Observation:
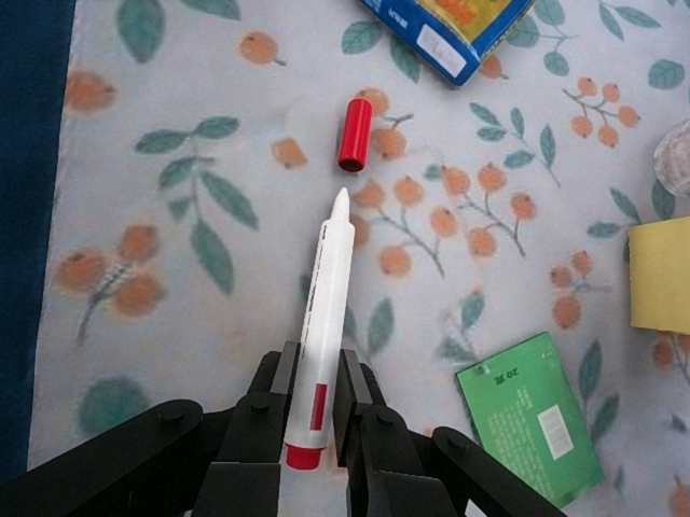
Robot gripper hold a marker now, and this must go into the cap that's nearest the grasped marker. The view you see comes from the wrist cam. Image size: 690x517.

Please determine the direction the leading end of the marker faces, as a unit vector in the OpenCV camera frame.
[0.12, -0.91, 0.40]
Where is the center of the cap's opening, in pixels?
(350, 165)
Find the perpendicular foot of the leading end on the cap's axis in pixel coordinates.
(347, 187)
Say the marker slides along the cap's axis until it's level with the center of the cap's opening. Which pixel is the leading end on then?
(347, 167)
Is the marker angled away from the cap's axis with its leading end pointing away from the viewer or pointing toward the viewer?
Away
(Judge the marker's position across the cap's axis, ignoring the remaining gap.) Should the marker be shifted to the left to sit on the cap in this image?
No
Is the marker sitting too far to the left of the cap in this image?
Yes
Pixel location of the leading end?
(344, 189)
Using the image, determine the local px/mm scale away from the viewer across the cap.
0.9
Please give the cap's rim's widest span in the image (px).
24 px
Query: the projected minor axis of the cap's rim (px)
12 px
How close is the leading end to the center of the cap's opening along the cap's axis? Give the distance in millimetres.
13.4 mm
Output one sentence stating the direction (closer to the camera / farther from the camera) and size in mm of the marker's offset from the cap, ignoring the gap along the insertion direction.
The marker is 2.4 mm farther from the camera.
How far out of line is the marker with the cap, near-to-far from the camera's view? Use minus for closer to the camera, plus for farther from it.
+2.4 mm
